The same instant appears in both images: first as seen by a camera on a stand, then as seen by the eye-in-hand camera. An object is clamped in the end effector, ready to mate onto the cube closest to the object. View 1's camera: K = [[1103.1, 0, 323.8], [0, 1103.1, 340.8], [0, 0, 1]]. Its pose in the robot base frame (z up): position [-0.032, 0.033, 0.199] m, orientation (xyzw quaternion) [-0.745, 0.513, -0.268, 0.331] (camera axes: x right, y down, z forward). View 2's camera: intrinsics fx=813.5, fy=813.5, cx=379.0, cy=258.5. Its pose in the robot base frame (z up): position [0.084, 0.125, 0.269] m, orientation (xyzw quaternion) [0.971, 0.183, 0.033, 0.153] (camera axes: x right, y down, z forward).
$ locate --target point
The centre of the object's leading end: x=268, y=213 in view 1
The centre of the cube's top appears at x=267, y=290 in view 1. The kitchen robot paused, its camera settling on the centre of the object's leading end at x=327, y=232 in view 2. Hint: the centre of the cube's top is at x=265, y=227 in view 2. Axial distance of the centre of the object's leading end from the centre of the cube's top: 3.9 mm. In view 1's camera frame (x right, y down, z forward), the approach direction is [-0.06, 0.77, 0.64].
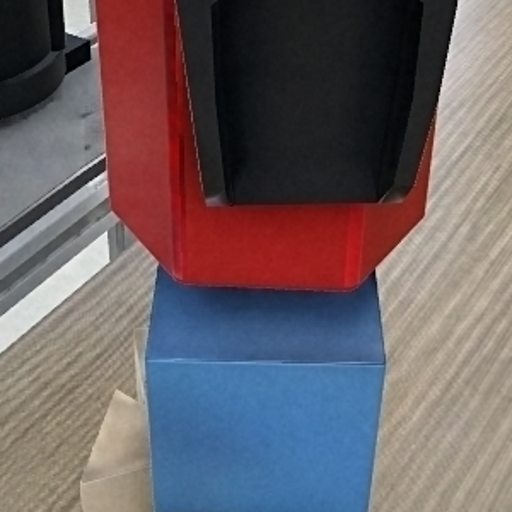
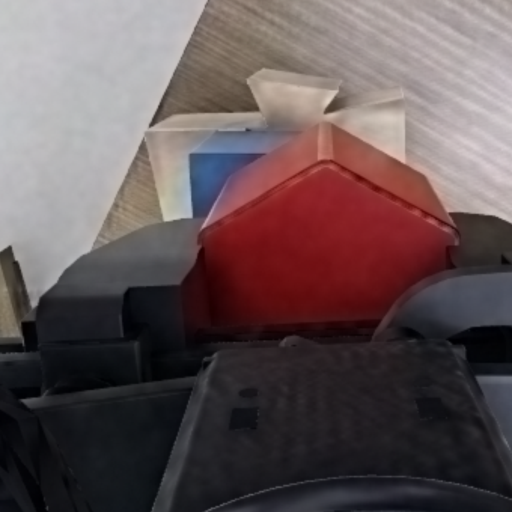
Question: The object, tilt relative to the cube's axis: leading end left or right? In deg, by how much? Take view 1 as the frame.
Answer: 0°
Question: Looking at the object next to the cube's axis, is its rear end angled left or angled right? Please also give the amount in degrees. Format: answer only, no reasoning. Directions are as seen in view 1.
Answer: 0°
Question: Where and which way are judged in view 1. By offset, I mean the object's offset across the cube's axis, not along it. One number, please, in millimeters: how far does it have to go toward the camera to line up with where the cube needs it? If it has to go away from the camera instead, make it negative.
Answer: +12.8 mm
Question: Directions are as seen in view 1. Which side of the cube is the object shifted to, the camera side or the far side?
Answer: The far side, 12.8 mm.
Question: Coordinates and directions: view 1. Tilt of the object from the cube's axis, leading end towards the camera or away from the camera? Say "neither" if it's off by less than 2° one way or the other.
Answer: Towards
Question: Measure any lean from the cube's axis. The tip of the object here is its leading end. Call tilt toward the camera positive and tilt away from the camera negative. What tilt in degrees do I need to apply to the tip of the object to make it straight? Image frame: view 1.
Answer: -3°
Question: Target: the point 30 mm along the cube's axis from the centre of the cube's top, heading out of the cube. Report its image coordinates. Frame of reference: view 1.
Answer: x=273, y=88
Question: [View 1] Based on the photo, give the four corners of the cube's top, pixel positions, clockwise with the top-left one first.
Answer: x=161, y=224, x=373, y=231, x=389, y=366, x=142, y=360
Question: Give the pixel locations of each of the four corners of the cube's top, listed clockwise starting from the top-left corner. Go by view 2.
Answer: x=186, y=152, x=338, y=152, x=340, y=297, x=196, y=297
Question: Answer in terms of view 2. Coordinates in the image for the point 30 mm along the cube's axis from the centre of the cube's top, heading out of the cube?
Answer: x=243, y=275
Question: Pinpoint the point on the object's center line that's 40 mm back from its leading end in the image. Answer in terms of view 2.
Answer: x=328, y=302
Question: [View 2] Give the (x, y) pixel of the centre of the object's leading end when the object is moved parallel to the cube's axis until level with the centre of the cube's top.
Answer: x=328, y=226
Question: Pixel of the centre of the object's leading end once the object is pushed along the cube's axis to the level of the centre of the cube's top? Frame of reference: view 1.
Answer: x=267, y=236
